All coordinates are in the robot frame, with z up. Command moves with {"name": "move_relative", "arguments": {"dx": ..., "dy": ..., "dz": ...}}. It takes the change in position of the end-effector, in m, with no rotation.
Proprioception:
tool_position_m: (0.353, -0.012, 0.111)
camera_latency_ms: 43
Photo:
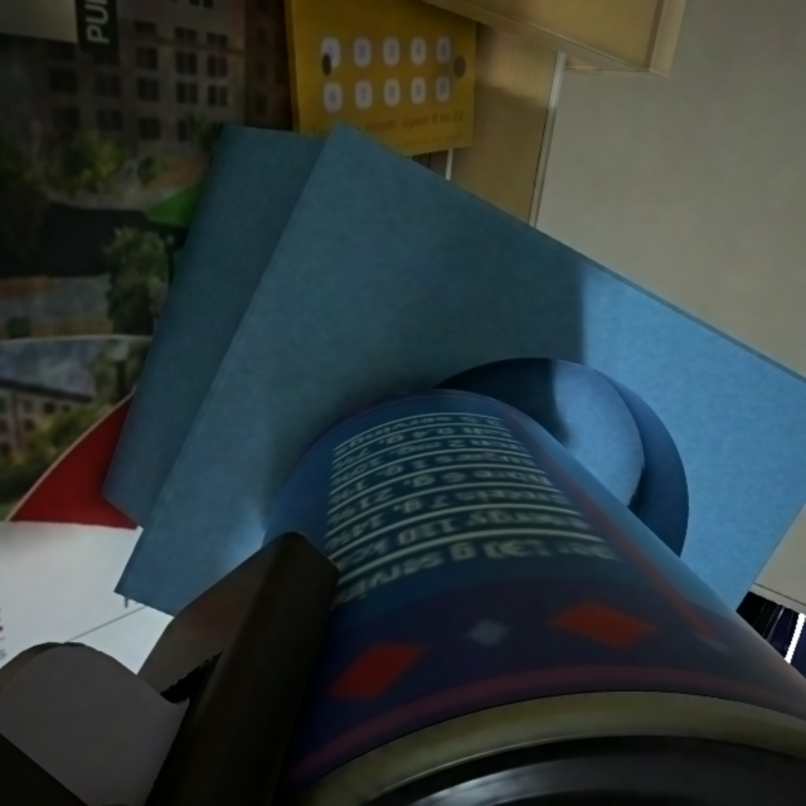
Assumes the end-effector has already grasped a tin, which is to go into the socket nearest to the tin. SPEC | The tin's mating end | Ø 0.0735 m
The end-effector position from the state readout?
(0.353, -0.012, 0.111)
